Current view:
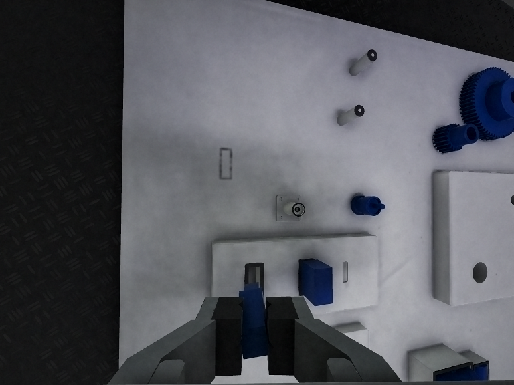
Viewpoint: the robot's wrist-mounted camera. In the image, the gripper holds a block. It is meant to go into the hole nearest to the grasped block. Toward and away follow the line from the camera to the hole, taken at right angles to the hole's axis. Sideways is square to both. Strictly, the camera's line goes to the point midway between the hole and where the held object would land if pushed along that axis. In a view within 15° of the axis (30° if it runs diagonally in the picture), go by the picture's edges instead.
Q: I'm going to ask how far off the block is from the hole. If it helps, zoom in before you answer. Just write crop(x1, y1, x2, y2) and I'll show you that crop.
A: crop(190, 240, 320, 370)
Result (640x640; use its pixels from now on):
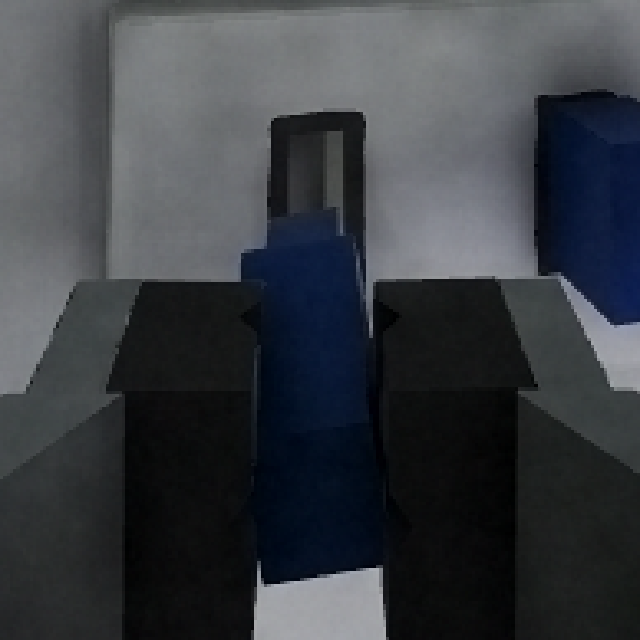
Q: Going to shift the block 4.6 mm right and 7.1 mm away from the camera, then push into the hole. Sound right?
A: Not yet. Swing the block's rear end 12° right and 8° away from the camera, pivoting on its leading end. Roll it 10° clockwise, as seen from its rear end. Then make that move, and push it straight in.
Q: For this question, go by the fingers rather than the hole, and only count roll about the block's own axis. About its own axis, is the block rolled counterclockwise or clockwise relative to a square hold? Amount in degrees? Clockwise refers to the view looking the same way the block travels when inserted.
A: counterclockwise, 10°
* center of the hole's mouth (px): (317, 210)
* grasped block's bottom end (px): (319, 310)
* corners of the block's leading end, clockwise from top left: (268, 218), (338, 206), (371, 403), (301, 415)
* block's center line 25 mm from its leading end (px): (316, 494)
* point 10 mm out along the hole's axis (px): (338, 246)
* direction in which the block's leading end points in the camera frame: [0.00, 0.03, 1.00]
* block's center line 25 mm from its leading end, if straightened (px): (407, 492)
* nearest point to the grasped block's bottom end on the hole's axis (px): (395, 345)
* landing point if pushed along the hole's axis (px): (258, 182)
